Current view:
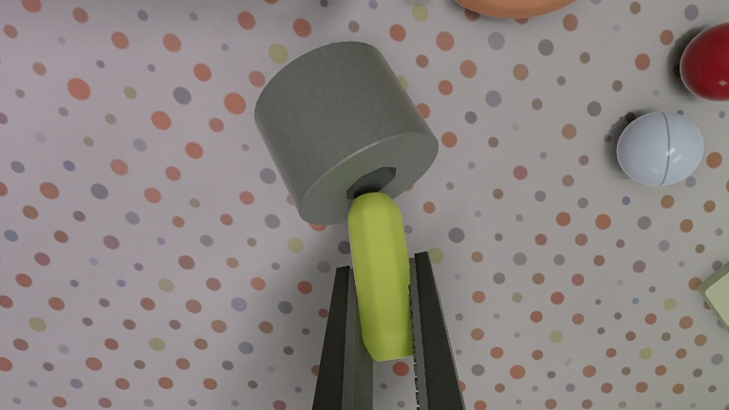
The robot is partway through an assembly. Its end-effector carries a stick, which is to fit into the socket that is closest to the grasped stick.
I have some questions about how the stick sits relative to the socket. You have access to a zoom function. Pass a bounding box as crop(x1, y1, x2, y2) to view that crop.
crop(230, 110, 520, 400)
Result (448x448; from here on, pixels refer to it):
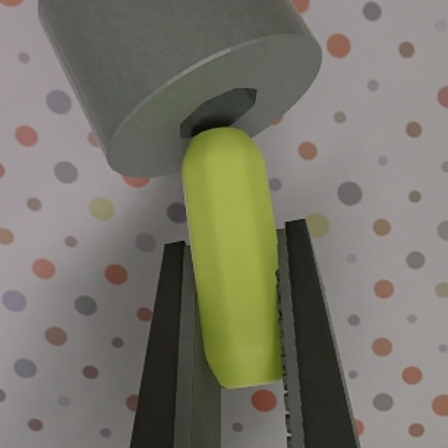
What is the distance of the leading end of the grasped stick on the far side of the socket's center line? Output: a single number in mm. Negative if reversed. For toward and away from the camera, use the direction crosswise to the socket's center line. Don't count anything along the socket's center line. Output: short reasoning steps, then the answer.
Leading end at [218, 136], socket at [218, 114]
Gap along the axis ≈ 2.9 mm
Pushed straight in, it lands at [212, 125]
Its miss has a component of 6.8 px farther from the camera
Scale that way ≈ 1.64 px/mm
Offset = 6.8 / 1.64 = 4.1 mm
Answer: 4.1
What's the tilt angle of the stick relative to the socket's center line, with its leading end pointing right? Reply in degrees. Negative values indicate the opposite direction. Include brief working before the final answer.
Leading end at [218, 136]
50 mm back along its center line: [250, 366]
If it were straight, that would be at [331, 340]
The difference has a component of 82.9 px left
At about 4.96 px/mm, that's 82.9 / 4.96 = 16.7 mm
Its tail end leans asin(16.7 / 50) = 20° that way, so its leading end points right
Answer: 20
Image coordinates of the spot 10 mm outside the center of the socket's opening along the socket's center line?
[239, 151]
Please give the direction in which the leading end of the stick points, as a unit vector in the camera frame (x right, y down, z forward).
[-0.13, -0.93, 0.34]
